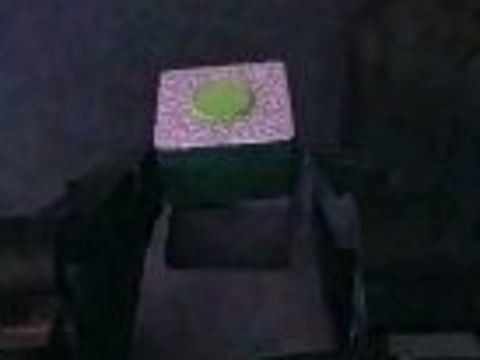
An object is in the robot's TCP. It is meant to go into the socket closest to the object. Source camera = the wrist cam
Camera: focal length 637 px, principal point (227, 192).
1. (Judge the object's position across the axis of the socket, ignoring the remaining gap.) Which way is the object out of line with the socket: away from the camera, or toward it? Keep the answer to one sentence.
It is out of line toward the camera.
